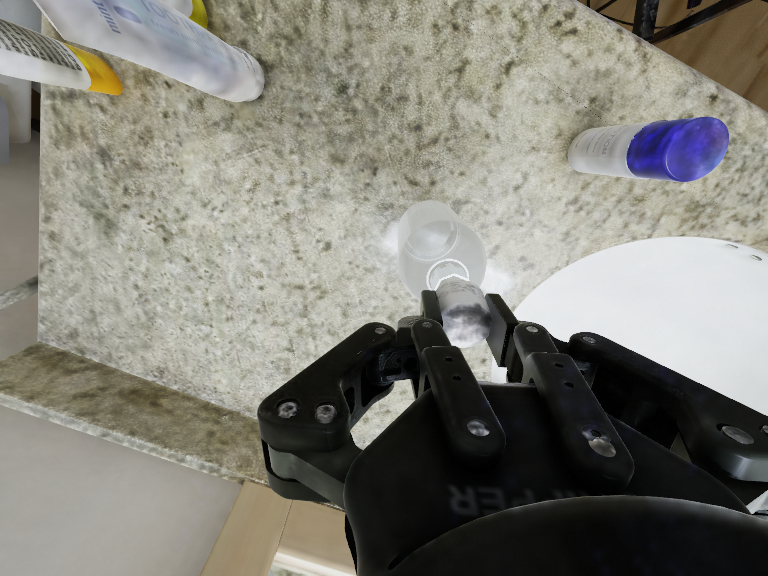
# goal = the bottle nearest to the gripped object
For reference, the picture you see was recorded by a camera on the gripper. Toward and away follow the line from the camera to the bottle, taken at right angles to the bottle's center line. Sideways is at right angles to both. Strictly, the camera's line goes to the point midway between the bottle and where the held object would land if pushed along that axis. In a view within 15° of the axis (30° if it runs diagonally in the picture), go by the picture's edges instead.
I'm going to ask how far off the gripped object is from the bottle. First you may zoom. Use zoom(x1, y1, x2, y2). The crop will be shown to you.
zoom(410, 240, 520, 350)
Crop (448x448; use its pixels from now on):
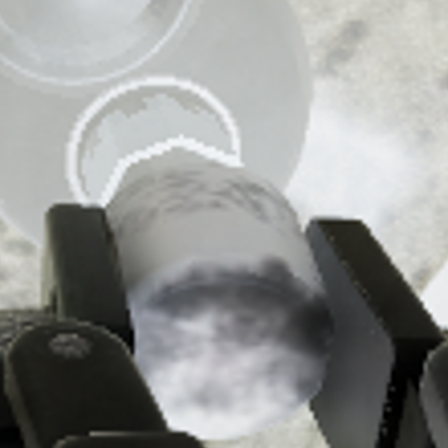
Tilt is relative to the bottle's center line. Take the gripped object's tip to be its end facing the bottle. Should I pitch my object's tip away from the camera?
Yes.
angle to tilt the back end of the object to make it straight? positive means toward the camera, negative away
+9°
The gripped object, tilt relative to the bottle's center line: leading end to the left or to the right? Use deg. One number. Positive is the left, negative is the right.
-5
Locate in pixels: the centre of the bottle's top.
(175, 212)
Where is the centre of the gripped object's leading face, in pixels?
(193, 254)
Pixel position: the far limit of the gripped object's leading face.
(226, 333)
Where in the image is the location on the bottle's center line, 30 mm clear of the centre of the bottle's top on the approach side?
(213, 308)
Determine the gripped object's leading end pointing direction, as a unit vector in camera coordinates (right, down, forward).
[0.06, -0.53, 0.84]
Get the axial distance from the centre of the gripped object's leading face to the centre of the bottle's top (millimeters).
13.9 mm
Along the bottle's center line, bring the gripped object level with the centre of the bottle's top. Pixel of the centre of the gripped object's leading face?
(176, 214)
